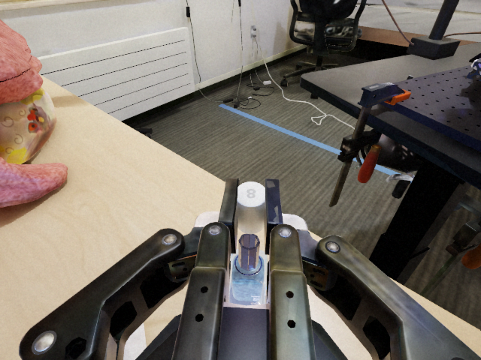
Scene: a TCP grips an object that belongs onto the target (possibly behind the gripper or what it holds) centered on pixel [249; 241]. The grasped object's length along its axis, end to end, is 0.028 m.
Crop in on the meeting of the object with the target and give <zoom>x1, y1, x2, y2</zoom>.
<zoom>210, 150, 320, 260</zoom>
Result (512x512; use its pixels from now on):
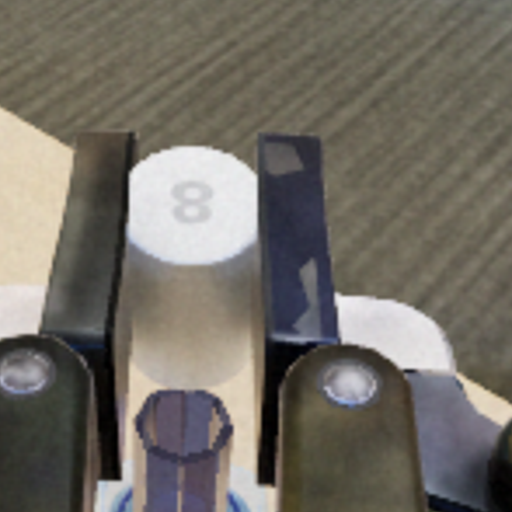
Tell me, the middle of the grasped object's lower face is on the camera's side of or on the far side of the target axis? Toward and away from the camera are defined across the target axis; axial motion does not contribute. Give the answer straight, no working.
far side
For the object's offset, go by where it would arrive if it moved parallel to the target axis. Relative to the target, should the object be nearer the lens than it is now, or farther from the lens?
Nearer
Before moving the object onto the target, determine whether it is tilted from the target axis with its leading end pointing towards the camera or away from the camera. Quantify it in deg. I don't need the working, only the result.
away, 9.6°
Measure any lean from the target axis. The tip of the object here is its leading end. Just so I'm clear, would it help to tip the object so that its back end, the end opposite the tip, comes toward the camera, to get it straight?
No
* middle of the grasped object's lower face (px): [189, 330]
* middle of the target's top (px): [183, 423]
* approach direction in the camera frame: [0.00, 0.76, 0.65]
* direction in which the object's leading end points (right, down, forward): [0.02, 0.64, 0.77]
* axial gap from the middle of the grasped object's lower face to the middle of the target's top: 15.3 mm
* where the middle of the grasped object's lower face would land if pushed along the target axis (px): [186, 403]
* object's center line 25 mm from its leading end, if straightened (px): [195, 188]
